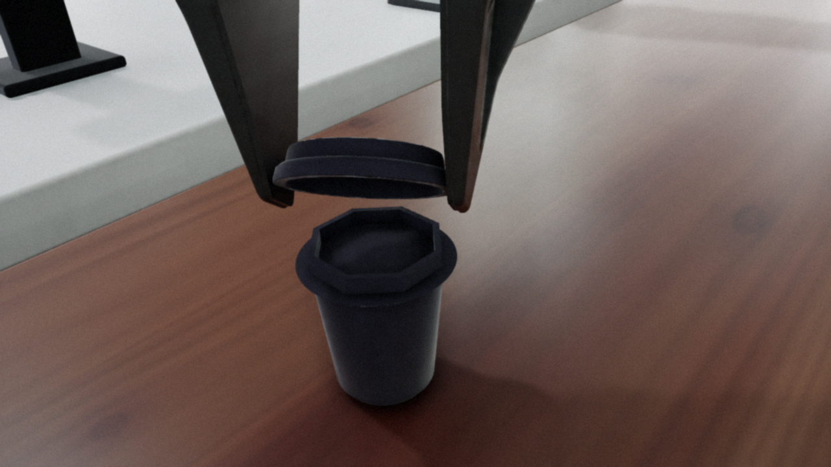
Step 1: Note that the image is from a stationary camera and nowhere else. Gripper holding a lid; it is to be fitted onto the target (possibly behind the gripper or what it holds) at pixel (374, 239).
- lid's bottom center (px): (364, 188)
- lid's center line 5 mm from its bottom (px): (365, 164)
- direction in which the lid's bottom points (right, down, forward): [-0.04, 1.00, -0.06]
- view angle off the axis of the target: 58°
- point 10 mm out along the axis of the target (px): (371, 199)
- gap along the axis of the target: 14.8 mm
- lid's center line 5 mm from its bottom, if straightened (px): (362, 166)
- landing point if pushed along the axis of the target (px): (370, 250)
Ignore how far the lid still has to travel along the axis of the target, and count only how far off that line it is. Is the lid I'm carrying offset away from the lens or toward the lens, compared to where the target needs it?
It's offset toward the lens.
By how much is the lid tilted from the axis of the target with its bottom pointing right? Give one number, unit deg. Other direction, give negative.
-7
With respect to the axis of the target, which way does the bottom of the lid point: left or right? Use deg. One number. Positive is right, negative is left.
-7
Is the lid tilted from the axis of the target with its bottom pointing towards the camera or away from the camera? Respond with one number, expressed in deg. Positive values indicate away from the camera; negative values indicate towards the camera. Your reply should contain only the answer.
-35
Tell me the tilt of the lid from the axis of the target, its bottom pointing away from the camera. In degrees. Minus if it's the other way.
-35
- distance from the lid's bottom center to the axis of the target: 4.3 mm
